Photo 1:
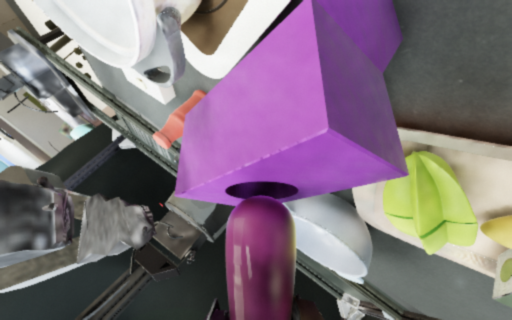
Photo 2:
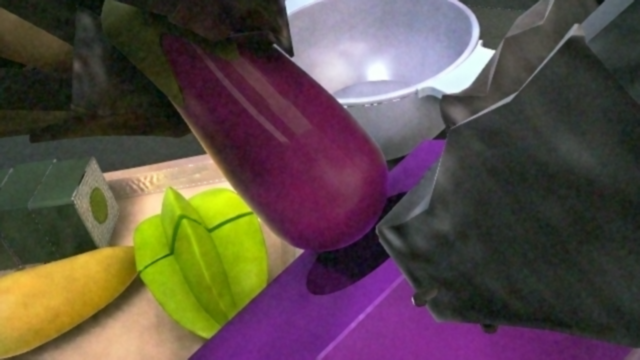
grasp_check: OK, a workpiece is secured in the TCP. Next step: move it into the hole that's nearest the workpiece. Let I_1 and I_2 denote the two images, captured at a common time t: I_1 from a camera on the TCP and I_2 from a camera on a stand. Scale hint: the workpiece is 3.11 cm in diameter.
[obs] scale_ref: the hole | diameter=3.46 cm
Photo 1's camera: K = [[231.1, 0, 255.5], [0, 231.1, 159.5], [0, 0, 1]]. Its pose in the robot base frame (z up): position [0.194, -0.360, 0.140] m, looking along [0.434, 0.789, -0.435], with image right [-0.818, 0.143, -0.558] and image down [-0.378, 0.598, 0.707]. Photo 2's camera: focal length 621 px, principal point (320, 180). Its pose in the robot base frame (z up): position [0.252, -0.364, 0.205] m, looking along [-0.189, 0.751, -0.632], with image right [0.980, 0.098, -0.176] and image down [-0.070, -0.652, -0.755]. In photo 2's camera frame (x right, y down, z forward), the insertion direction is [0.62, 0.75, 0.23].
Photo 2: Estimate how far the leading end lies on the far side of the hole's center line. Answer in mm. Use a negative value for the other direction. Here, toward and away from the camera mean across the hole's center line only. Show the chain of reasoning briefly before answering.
Photo 2: leading end at (362, 228), hole at (364, 240)
Photo 1: leading end at (261, 197), hole at (261, 192)
Let g be the gap along the axis, d the offset away from photo 2's camera, and s the offset to the right in photo 2
s ≈ 1.4 mm
In photo 2 it looks 2.4 mm out along the axis: 0.94 g + 0.35 d = 2.4
In photo 1 it looks -0.4 mm across the axis (right is positive): 0.61 d - 0.79 s = -0.4
Solving: g = 2.1 mm, d = 1.2 mm
=> +1.2
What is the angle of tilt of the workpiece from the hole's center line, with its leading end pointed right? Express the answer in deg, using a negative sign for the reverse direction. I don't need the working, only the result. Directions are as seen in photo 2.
+3
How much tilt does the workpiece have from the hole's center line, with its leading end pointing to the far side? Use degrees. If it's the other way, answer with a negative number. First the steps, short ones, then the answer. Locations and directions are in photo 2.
If it were straight, the workpiece would be seen about 71° from end-on
It's seen about 66° from end-on
Its rear end leans 71 - 66 = 5° to the near side, so its leading end points to the far side
=> +5
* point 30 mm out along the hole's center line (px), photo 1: (262, 260)
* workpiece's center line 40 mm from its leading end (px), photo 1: (260, 293)
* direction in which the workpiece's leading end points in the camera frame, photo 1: [0.01, -0.89, 0.46]
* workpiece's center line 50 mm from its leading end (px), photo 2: (212, 66)
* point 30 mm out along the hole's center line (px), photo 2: (282, 141)
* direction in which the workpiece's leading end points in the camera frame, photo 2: [0.64, 0.70, 0.31]
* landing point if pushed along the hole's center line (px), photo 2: (367, 235)
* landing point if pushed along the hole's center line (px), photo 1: (260, 193)
